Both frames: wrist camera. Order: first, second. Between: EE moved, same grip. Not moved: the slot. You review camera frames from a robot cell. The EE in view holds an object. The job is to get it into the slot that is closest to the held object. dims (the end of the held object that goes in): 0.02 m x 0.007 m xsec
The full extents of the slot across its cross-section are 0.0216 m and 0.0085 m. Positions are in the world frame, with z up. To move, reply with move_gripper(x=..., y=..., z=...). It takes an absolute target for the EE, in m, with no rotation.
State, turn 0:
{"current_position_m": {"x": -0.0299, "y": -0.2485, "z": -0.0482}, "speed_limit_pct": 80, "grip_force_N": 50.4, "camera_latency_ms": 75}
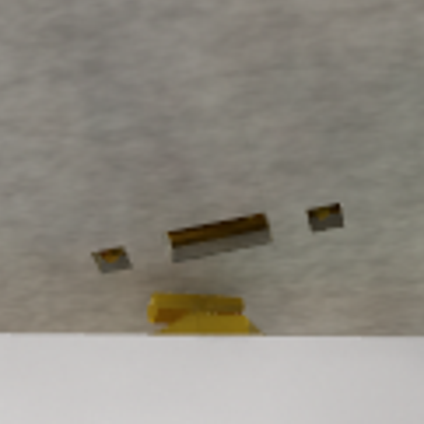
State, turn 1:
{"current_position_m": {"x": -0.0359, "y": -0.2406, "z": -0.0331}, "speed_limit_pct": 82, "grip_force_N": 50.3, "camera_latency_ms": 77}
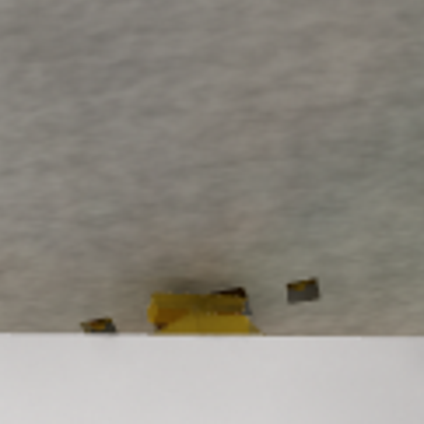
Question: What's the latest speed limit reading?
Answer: 82%
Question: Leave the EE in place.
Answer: move_gripper(x=-0.0359, y=-0.2406, z=-0.0331)
